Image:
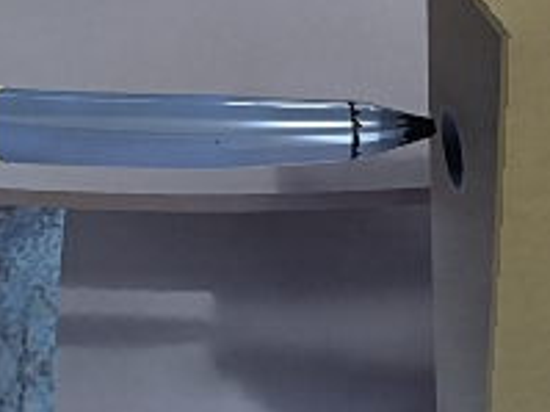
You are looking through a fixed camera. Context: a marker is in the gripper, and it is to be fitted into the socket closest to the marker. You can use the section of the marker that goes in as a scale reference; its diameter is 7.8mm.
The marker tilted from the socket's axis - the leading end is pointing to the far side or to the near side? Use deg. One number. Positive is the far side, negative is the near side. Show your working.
If it were straight, the marker would be seen about 79° from end-on
It's seen about 74° from end-on
Its back end leans 79 - 74 = 5° to the near side, so its leading end points to the far side
Answer: 5
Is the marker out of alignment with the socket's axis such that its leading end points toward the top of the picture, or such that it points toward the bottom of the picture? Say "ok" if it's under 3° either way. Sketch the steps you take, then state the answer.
Leading end at [433, 127]
30 mm back along its center line: [178, 131]
If it were straight, that would be at [182, 155]
The difference has a component of 23.0 px toward the top of the picture
At about 8.69 px/mm, that's 23.0 / 8.69 = 2.6 mm
Its back end leans asin(2.6 / 30) = 5° that way, so its leading end points toward the bottom of the picture
Answer: Down
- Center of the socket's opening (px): [451, 149]
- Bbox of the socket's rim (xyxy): [441, 109, 462, 188]
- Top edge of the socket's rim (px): [445, 109]
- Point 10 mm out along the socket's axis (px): [366, 161]
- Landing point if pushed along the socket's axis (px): [443, 125]
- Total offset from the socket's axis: 3.8 mm
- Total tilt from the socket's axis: 7°
